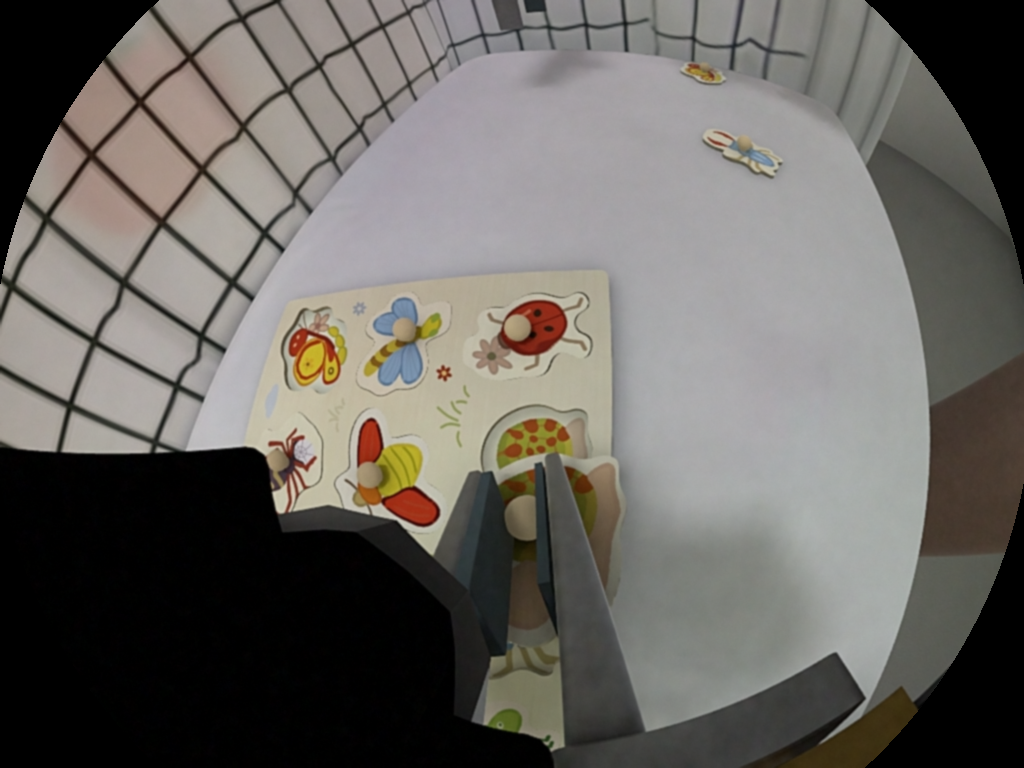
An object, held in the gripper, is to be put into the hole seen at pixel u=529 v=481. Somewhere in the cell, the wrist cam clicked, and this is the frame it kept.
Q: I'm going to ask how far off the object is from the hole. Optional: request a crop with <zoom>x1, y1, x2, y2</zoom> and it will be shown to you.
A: <zoom>310, 338, 740, 768</zoom>
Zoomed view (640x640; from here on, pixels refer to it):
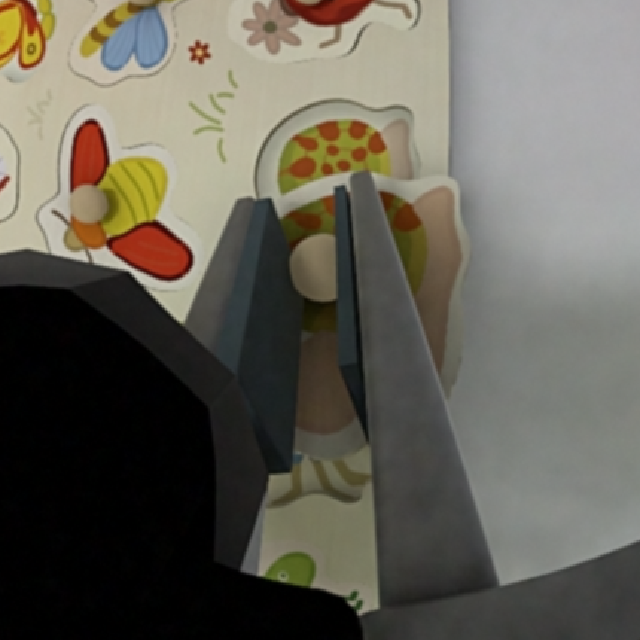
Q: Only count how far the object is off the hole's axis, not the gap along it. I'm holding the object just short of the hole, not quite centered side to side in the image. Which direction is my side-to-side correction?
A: Leftward.
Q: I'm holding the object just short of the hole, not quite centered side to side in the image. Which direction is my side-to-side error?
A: Rightward.
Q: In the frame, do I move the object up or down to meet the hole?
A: up
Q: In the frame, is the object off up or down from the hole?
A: down
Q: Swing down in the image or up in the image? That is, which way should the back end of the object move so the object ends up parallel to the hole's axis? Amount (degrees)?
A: Down, 28°
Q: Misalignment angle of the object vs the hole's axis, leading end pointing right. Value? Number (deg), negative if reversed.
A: 5
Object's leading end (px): (331, 322)
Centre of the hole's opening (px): (326, 214)
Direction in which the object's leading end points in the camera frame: [0.26, 0.74, 0.62]
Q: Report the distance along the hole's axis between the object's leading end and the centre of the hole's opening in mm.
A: Can't tell exactly from nearly end-on: roughly 36 to 53 mm. A side view would settle it.
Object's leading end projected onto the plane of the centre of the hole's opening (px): (356, 304)
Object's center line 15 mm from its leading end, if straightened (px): (318, 331)
